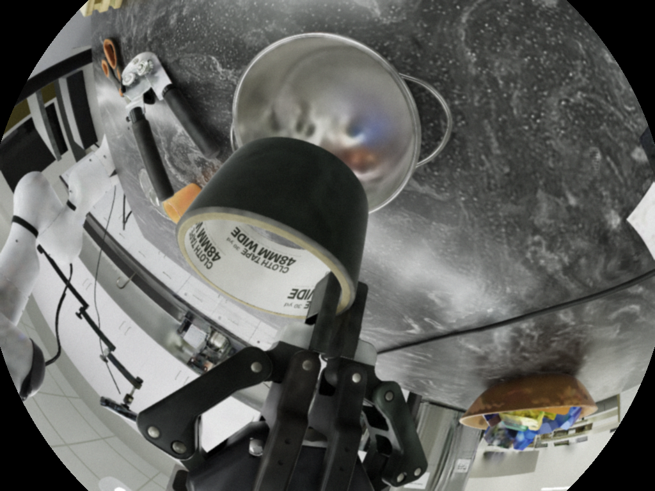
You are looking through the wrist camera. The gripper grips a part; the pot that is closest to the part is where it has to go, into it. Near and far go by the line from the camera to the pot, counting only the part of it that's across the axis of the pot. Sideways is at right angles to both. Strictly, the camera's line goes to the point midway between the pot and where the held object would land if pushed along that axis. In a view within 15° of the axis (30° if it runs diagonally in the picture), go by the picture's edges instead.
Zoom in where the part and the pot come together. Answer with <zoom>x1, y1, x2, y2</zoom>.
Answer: <zoom>180, 50, 540, 410</zoom>
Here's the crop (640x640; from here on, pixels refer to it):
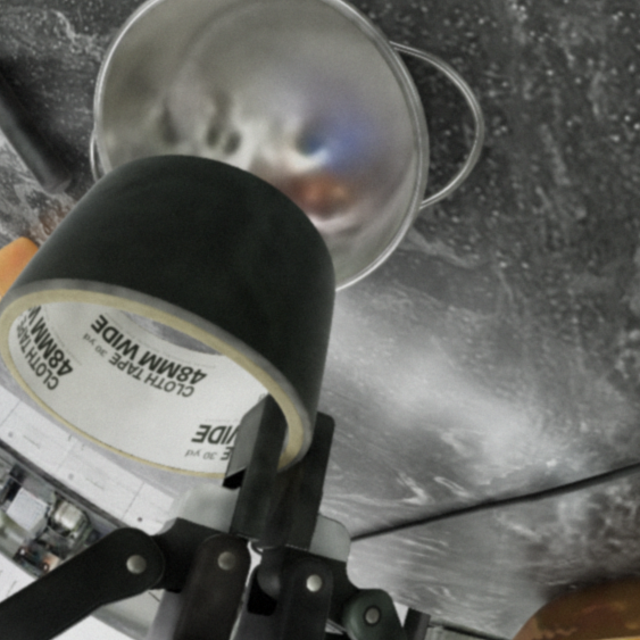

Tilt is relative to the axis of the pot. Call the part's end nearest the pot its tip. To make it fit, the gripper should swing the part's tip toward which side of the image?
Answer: Right

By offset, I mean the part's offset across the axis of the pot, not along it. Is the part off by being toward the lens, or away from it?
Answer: Away from the lens, 22.9 mm.

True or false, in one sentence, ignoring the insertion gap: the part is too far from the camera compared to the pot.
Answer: True, it is too far from the camera.

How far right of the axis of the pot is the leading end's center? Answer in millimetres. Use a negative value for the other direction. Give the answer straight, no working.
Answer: +20.6

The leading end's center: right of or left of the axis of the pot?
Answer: Right
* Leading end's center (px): (196, 279)
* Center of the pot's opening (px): (234, 154)
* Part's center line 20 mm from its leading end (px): (175, 325)
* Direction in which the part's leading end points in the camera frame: [0.20, -0.77, 0.61]
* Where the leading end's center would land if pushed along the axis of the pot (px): (236, 232)
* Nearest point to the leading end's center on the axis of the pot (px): (186, 191)
